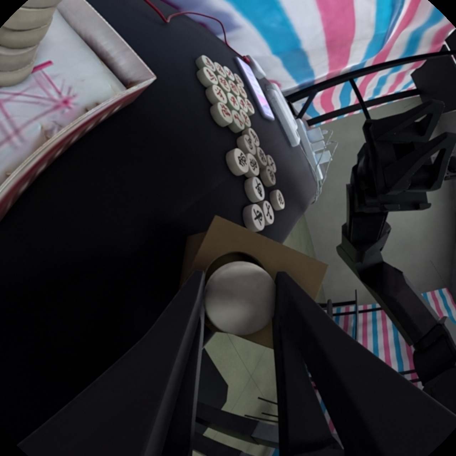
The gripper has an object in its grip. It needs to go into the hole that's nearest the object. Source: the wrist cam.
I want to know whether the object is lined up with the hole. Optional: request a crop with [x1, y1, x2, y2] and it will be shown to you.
[180, 250, 340, 410]
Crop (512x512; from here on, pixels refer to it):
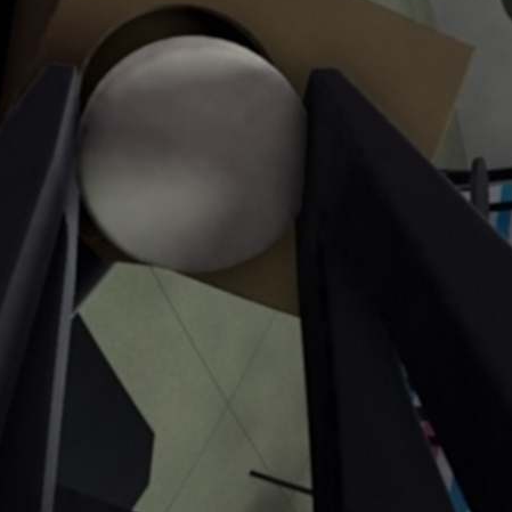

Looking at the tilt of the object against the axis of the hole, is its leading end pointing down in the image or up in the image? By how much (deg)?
8 deg up

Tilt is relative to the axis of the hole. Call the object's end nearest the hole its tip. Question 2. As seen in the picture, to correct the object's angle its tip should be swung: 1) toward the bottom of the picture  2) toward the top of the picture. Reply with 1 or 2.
1

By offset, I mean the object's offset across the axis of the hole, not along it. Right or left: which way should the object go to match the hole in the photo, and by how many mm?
Left, 1.4 mm

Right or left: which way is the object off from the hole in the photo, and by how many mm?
Right, 1.4 mm

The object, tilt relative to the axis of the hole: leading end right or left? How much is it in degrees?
1 deg left

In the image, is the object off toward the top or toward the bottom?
Bottom

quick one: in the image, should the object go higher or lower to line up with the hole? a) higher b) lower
a

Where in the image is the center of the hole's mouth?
[178, 108]

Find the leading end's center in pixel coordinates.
[190, 141]

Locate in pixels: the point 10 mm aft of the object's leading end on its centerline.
[196, 164]

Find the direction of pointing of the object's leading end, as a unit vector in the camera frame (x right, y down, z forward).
[-0.01, 0.07, 1.00]

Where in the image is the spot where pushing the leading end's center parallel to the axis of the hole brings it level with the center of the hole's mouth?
[188, 137]

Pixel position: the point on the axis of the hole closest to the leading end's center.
[179, 111]
